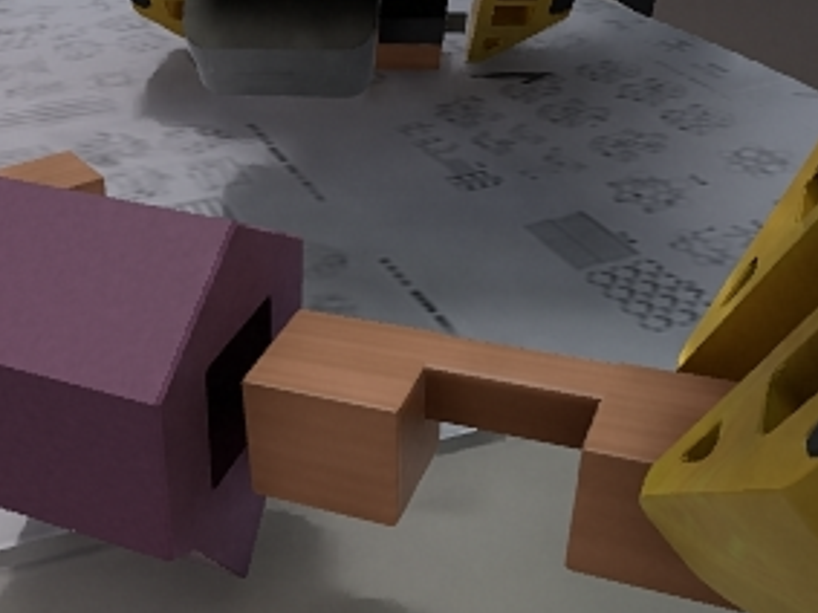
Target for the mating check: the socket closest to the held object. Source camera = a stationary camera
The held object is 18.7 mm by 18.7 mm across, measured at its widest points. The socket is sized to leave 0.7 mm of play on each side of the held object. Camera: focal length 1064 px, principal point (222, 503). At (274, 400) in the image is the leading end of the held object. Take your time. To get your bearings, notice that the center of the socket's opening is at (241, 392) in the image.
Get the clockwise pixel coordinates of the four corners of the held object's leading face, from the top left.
(298, 305), (304, 417), (249, 495), (238, 380)

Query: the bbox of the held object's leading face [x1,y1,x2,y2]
[238, 305, 304, 495]

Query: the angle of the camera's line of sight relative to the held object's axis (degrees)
68°

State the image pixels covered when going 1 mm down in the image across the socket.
7.4

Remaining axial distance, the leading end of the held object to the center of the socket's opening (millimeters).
5 mm

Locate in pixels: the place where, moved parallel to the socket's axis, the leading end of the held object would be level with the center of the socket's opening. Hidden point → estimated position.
(242, 392)

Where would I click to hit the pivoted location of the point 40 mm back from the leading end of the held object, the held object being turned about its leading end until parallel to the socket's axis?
(574, 475)

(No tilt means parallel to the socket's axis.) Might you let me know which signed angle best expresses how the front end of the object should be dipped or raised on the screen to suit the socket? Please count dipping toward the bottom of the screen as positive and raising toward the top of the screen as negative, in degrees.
-2°

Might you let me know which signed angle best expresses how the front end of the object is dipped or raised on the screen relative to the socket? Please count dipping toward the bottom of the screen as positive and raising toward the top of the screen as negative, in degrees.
+2°
